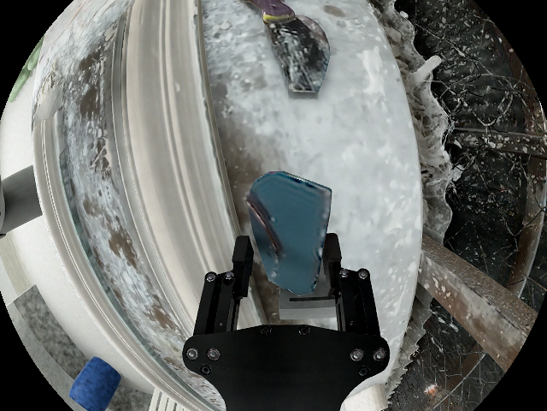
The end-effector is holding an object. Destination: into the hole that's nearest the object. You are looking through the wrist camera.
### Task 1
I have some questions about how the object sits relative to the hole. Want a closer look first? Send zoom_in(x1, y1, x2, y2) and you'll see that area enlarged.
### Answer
zoom_in(180, 130, 390, 340)
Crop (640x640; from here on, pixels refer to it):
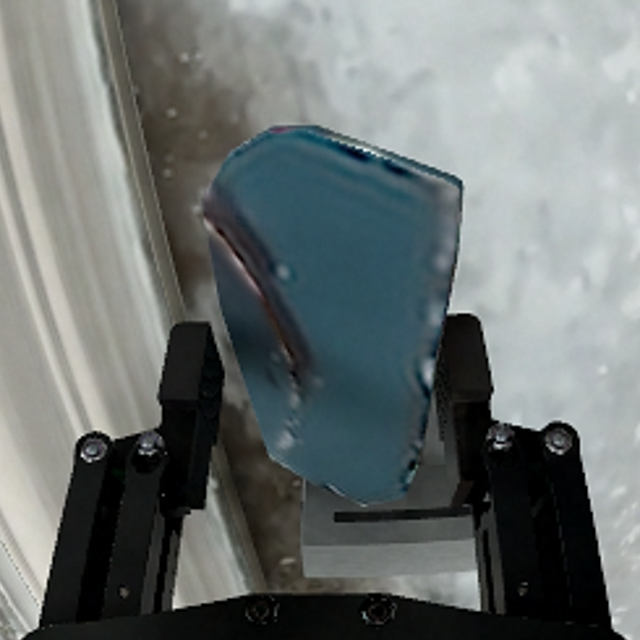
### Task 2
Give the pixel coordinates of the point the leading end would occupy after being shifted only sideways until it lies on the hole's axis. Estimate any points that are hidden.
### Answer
(411, 512)
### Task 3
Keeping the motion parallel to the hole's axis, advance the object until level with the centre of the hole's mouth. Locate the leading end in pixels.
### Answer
(329, 491)
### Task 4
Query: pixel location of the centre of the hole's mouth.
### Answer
(410, 514)
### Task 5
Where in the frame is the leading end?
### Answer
(329, 489)
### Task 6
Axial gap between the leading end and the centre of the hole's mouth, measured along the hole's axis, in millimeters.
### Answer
1.4 mm
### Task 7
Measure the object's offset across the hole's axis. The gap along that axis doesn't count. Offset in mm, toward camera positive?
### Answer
-3.6 mm
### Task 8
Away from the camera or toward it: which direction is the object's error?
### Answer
Away from the camera.
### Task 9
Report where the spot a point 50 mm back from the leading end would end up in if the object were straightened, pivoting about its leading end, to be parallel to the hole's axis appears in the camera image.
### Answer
(330, 392)
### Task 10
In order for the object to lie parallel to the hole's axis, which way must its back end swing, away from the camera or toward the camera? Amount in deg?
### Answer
toward, 0.9°
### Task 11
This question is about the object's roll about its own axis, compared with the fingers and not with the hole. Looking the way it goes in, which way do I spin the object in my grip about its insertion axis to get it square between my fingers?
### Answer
Counterclockwise
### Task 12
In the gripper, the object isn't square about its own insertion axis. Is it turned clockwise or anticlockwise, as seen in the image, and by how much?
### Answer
clockwise, 28.5°
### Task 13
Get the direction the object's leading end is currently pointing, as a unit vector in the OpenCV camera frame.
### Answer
[0.06, 0.75, 0.66]
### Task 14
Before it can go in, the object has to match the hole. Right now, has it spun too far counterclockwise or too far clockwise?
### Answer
clockwise
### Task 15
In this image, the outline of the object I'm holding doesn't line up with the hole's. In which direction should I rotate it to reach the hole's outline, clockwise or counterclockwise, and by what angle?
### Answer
Counterclockwise, 28.8°.
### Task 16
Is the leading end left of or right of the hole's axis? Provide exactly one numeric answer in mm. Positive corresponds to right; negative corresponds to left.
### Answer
-22.6
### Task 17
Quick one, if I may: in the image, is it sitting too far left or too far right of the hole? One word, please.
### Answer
left
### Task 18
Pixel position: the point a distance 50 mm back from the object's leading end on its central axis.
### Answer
(330, 389)
